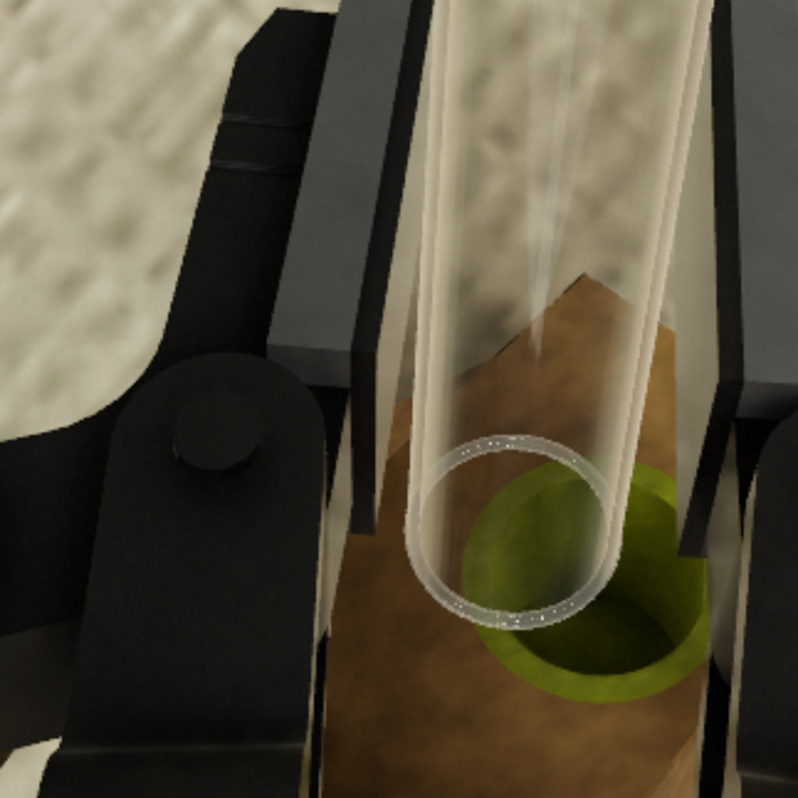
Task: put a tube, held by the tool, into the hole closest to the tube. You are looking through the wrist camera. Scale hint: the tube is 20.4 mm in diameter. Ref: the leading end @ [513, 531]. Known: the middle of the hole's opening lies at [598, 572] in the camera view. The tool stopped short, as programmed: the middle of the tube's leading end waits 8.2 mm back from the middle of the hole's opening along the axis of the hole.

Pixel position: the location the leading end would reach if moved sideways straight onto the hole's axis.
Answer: [605, 523]
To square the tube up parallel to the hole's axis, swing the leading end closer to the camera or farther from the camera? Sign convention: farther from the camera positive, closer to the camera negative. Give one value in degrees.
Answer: 0.5
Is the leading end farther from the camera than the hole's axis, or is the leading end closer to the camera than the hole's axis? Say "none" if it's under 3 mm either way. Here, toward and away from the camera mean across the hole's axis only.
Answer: none
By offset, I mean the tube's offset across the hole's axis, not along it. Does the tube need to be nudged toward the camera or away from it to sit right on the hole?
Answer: Away from it
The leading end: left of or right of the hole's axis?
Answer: left
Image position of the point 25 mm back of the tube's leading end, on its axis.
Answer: [532, 363]
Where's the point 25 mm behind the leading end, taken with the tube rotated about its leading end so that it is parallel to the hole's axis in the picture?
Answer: [527, 364]
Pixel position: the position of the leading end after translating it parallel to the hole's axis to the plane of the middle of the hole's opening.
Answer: [509, 580]
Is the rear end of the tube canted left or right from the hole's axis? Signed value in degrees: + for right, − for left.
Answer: 1.1
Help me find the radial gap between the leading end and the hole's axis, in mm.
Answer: 8.7
